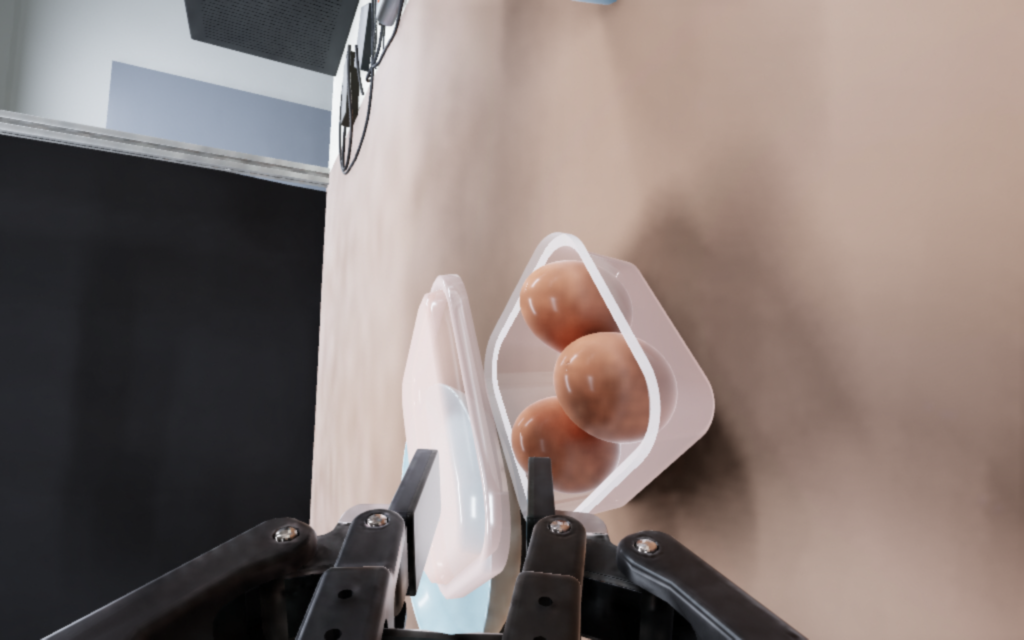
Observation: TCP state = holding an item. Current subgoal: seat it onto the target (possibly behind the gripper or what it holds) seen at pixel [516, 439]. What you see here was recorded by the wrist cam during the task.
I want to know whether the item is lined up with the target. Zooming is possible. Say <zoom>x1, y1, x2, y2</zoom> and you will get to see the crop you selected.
<zoom>220, 120, 740, 640</zoom>
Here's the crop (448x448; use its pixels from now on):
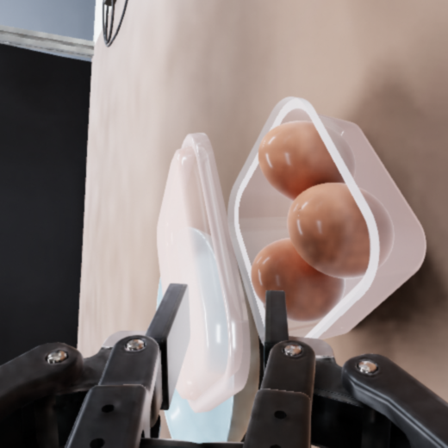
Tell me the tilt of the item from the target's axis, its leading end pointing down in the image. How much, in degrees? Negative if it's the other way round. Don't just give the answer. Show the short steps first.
Leading end at (202,273)
10 mm back along its center line: (179,276)
If it were straight, that would be at (180,274)
The difference has a component of 1.5 px down in the image
At about 2.36 px/mm, that's 1.5 / 2.36 = 0.6 mm
Its rear end leans asin(0.6 / 10) = 3° that way, so its leading end points up in the image
So: -3
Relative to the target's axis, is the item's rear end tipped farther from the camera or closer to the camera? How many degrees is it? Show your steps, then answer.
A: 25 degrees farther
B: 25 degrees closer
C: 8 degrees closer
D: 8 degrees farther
If it were straight, the item would be seen about 69° from end-on
It's seen about 77° from end-on
Its rear end leans 77 - 69 = 8° farther from the camera, so its leading end points closer to the camera
So: D
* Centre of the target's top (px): (255,274)
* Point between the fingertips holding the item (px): (227,315)
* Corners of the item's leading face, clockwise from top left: (204,109), (261,376), (200,417), (173,222)
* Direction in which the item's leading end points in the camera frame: [0.94, -0.03, 0.34]
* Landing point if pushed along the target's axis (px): (254,271)
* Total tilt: 9 degrees
